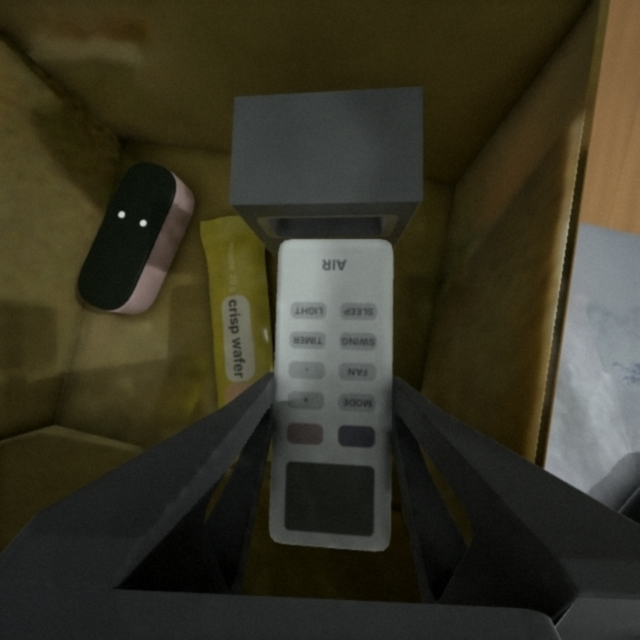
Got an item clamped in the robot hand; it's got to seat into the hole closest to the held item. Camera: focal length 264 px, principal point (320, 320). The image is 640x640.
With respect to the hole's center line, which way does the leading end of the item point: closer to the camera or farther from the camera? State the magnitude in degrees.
closer, 1°
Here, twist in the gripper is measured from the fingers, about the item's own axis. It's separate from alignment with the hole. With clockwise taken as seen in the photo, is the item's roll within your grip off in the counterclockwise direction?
Yes
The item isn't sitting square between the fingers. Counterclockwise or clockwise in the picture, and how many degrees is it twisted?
Counterclockwise, 3°
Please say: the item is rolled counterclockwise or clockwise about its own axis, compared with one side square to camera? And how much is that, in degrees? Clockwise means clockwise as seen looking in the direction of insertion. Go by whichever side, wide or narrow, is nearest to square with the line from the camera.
counterclockwise, 1°
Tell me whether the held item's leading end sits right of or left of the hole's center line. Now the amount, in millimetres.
right, 3.7 mm
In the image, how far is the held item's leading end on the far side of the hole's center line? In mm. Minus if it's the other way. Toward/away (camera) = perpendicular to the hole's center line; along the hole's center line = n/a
-2.8
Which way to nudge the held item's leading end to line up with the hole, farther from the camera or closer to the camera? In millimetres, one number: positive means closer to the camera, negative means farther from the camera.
-2.8
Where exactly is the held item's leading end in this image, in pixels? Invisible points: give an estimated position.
(335, 244)
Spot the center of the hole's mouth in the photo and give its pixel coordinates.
(327, 227)
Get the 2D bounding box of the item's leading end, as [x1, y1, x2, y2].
[281, 236, 390, 250]
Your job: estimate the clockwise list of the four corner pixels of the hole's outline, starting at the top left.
(265, 218), (388, 216), (380, 235), (277, 236)
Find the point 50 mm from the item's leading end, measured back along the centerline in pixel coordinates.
(332, 360)
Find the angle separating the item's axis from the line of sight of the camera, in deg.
71°
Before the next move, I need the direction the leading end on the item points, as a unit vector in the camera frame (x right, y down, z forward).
[0.02, -1.00, 0.06]
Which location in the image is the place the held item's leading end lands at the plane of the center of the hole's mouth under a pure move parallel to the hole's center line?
(335, 225)
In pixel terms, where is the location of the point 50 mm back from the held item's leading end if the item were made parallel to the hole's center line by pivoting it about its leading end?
(333, 360)
